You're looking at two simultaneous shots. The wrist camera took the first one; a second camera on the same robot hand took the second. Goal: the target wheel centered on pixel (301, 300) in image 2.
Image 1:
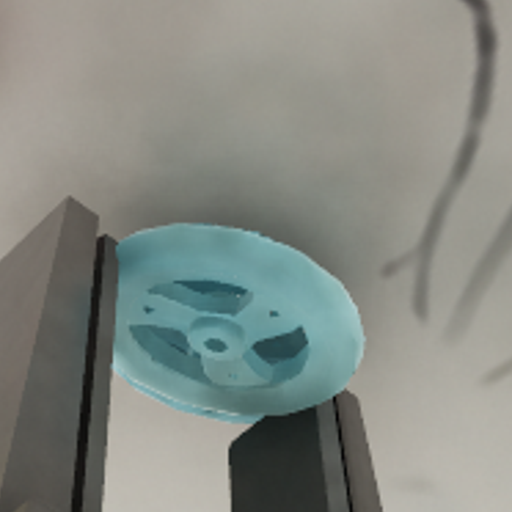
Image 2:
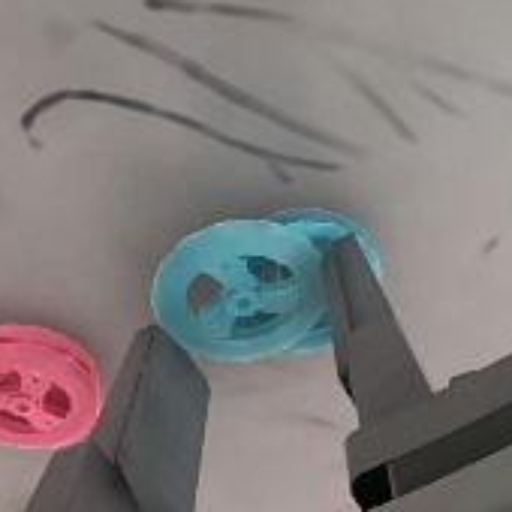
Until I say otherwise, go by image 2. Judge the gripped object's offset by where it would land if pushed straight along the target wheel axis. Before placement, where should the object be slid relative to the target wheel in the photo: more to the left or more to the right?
It should be slid more to the right.
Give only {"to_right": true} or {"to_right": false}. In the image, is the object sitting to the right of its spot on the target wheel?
{"to_right": false}
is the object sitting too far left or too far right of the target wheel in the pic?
too far left
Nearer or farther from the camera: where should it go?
farther
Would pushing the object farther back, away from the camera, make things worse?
No
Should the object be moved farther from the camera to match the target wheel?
Yes
